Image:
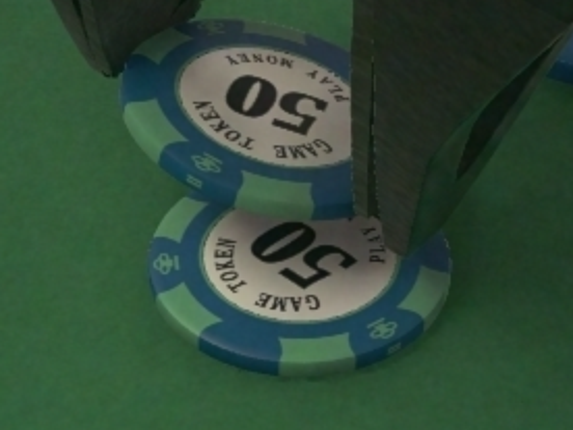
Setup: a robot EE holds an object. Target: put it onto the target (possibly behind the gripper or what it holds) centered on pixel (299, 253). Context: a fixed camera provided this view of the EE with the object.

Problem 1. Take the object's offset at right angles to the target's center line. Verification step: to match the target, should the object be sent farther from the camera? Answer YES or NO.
NO
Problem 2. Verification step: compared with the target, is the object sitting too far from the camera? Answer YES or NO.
YES
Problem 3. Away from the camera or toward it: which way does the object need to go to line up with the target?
toward
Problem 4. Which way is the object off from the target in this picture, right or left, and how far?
Left, 4 mm
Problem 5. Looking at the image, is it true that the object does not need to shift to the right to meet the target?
No
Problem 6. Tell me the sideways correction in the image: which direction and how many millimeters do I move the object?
Right, 4 mm
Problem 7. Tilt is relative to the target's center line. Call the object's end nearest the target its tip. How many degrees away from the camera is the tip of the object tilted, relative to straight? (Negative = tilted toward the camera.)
-2.3°
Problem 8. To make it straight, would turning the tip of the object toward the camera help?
No
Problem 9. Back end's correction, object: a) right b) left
b
